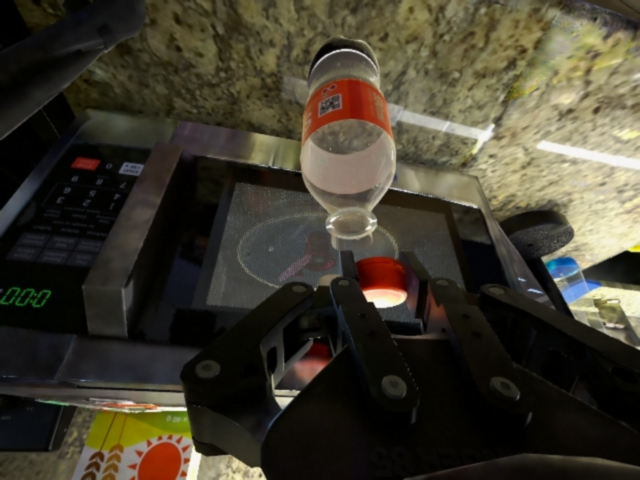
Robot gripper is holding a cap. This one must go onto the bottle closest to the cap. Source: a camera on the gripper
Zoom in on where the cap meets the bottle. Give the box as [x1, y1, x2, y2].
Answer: [270, 150, 430, 310]
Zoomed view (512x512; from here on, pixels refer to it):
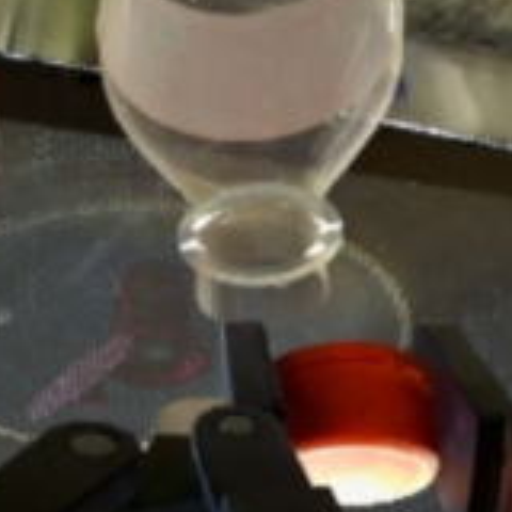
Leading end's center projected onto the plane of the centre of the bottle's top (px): [324, 218]
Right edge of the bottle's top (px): [343, 234]
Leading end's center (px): [341, 384]

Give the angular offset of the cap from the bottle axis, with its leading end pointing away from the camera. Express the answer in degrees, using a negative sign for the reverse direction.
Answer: 0
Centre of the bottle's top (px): [259, 241]
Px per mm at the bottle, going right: 5.0
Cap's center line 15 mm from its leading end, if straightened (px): [350, 466]
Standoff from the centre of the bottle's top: 35.9 mm
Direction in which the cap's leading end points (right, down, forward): [0.03, -0.84, 0.54]
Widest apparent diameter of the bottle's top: 165 px
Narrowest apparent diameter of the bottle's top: 97 px

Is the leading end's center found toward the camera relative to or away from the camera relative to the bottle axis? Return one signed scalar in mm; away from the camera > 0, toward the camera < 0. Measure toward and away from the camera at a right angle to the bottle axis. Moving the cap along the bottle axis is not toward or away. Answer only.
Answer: -5.8

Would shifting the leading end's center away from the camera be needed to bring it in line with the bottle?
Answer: Yes
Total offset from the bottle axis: 14.2 mm
